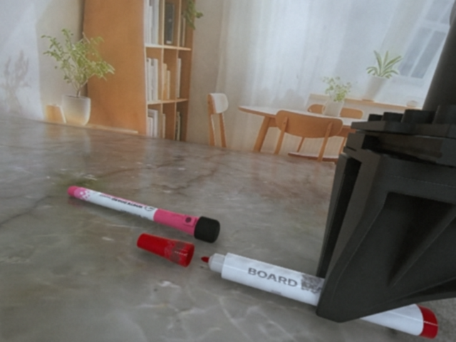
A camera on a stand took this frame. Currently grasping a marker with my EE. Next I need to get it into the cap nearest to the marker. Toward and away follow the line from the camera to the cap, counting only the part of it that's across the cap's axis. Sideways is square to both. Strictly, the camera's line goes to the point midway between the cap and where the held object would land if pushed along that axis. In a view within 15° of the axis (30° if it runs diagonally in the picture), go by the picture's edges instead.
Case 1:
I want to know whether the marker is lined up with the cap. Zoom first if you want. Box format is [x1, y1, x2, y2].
[150, 210, 250, 310]
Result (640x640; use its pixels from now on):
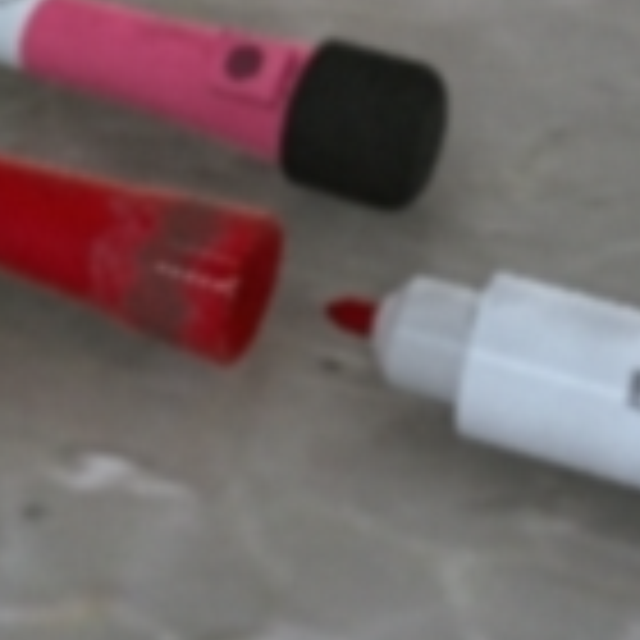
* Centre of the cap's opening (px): (253, 291)
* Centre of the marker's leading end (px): (324, 307)
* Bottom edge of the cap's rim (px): (229, 362)
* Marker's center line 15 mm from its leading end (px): (478, 351)
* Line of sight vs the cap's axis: 73°
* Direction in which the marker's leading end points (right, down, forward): [-0.96, -0.18, 0.22]
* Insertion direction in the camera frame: [-0.95, -0.21, 0.23]
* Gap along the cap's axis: 6.8 mm
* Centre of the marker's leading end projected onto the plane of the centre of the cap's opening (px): (256, 285)
